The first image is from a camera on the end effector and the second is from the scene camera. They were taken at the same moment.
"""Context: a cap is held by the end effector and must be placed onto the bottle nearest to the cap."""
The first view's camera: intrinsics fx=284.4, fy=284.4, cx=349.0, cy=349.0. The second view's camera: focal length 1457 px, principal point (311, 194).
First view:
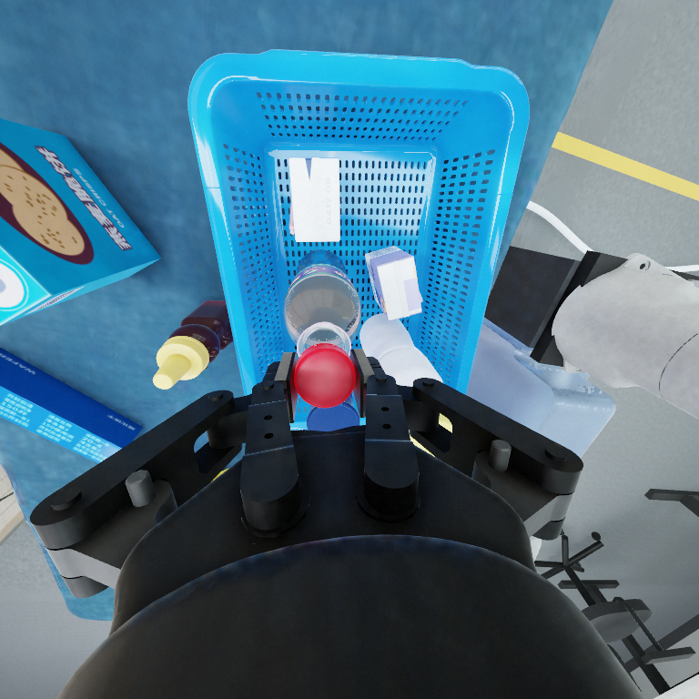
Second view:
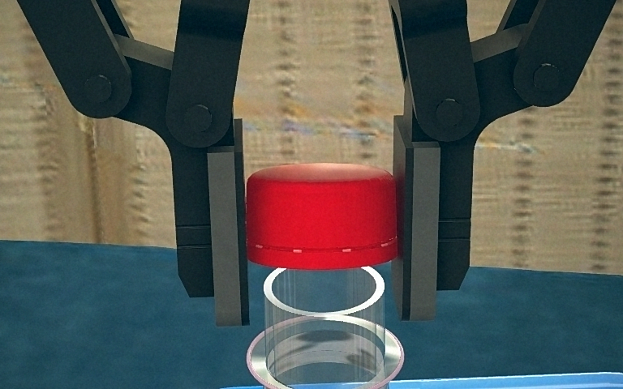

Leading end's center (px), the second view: (321, 255)
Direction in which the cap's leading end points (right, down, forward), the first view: [-0.11, -0.16, 0.98]
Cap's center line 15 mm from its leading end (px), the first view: (325, 378)
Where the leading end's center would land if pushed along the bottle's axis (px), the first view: (324, 364)
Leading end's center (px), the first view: (324, 371)
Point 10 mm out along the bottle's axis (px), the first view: (325, 371)
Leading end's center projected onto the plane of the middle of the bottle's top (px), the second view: (322, 288)

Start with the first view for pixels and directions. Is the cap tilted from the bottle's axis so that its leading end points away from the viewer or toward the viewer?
Away

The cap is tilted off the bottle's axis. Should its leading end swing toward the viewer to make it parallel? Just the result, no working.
Yes
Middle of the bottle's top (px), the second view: (324, 285)
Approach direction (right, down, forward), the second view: [0.02, 0.90, 0.44]

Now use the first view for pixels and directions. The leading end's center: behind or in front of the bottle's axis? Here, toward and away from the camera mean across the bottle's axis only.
Behind

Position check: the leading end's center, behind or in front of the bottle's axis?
Behind

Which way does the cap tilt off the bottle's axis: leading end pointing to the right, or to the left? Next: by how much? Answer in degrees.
Left, 1°
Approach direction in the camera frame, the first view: [-0.10, -0.45, 0.89]
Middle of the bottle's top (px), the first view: (324, 362)
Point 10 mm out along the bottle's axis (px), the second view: (323, 242)
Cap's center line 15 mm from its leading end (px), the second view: (320, 182)
